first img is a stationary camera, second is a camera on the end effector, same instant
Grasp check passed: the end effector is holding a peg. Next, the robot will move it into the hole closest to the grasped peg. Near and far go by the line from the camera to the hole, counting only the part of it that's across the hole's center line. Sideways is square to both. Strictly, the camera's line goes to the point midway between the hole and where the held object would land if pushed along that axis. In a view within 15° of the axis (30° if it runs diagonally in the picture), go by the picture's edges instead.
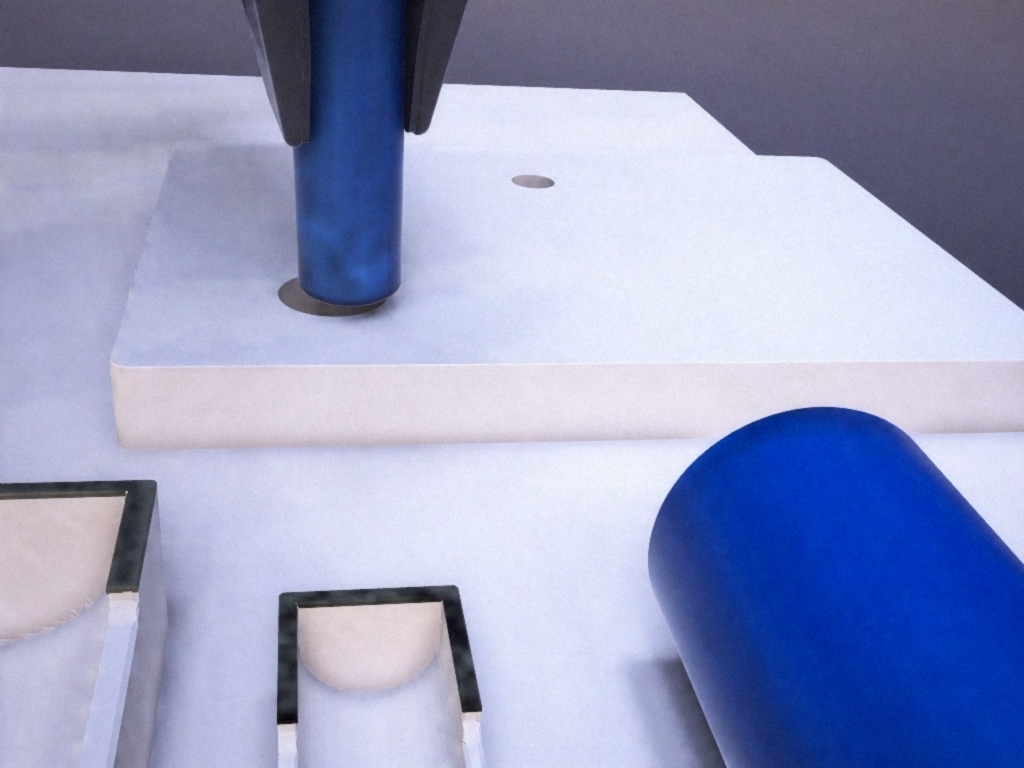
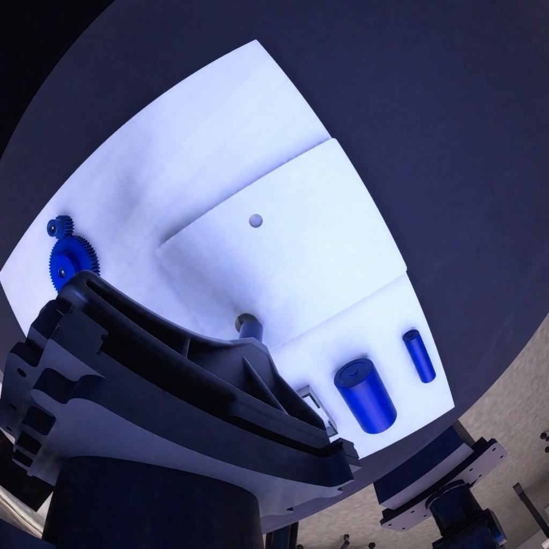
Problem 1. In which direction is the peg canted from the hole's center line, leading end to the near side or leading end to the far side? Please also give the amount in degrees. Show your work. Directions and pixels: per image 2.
If it were straight, the peg would be seen about 23° from end-on
It's seen about 29° from end-on
Its back end leans 29 - 23 = 6° to the far side, so its leading end points to the near side
Answer: Near side, 6°
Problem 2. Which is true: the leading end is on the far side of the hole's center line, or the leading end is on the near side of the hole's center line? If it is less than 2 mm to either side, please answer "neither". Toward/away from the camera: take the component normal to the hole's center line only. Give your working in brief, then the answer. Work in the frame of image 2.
Image 2: leading end at [252, 329], hole at [246, 324]
Image 1: leading end at [350, 281], hole at [332, 292]
Let g be the gap along the axis, d the offset away from image 2's camera, and s the offset to the right in image 2
s ≈ 4.7 mm
In image 2 it looks 1.8 mm out along the axis: 0.38 g + 0.92 d - 0.03 s = 1.8
In image 1 it looks 1.9 mm out along the axis: 0.91 g - 0.26 d - 0.31 s = 1.9
Solving: g = 3.8 mm, d = 0.5 mm
Answer: neither
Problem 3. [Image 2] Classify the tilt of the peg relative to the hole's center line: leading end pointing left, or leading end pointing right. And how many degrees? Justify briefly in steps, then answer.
Leading end at [252, 329]
10 mm back along its center line: [250, 336]
If it were straight, that would be at [250, 335]
The difference has a component of 1.3 px right
At about 1.51 px/mm, that's 1.3 / 1.51 = 0.9 mm
Its back end leans asin(0.9 / 10) = 5° that way, so its leading end points left
Answer: Left, 5°
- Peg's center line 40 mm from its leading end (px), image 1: [347, 27]
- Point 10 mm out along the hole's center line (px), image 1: [333, 234]
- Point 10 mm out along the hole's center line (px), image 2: [244, 329]
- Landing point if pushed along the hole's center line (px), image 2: [252, 327]
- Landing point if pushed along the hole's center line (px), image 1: [349, 303]
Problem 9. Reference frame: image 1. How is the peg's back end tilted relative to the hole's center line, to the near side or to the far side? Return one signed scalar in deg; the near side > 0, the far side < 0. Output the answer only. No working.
8
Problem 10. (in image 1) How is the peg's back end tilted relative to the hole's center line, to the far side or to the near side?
Near side
